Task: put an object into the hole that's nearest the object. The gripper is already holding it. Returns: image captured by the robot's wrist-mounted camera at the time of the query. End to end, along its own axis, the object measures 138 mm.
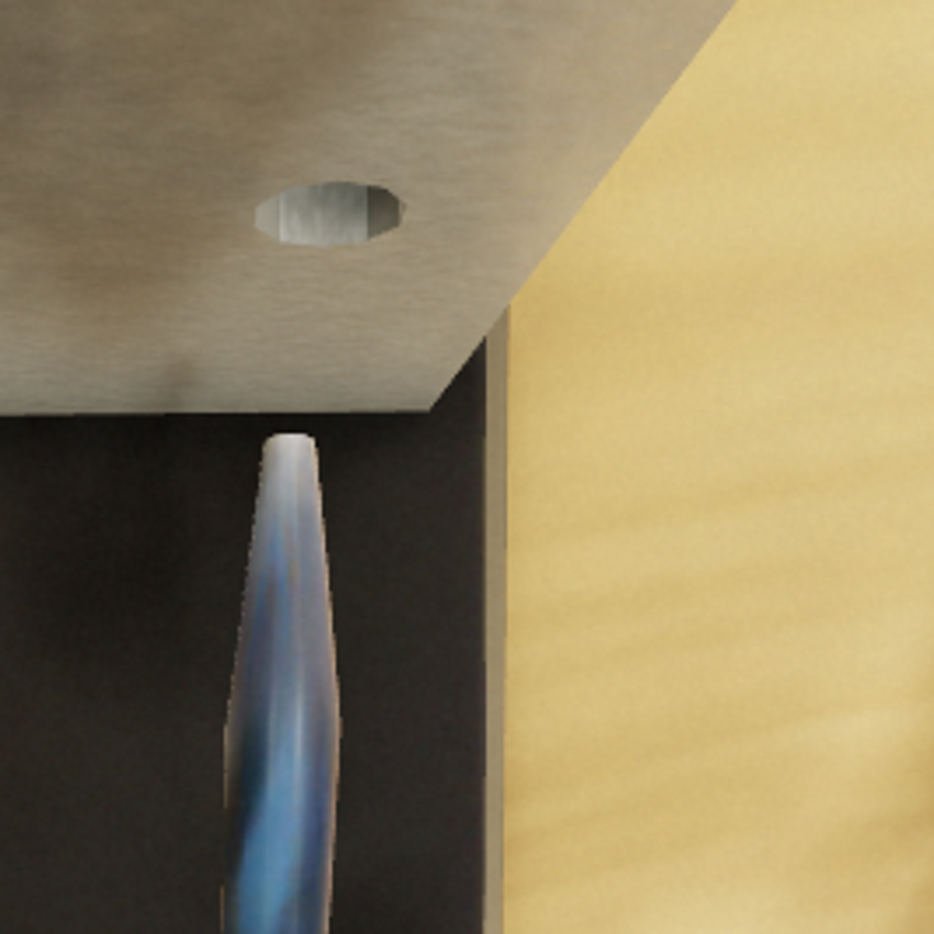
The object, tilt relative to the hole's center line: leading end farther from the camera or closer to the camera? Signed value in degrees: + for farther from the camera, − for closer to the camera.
6
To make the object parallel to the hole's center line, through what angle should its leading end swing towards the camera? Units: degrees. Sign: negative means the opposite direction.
6
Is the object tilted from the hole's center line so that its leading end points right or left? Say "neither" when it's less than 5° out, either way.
neither
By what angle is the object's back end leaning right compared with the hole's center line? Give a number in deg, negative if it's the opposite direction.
-1
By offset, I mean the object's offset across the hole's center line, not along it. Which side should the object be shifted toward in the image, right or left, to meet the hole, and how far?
Right, 3 mm
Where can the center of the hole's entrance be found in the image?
(329, 216)
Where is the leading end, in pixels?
(289, 442)
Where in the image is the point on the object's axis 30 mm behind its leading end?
(284, 858)
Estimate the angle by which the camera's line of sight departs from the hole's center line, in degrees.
73°
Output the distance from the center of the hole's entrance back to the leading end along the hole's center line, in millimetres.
13 mm
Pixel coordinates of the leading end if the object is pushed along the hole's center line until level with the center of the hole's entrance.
(289, 218)
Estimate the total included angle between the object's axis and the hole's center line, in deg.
6°
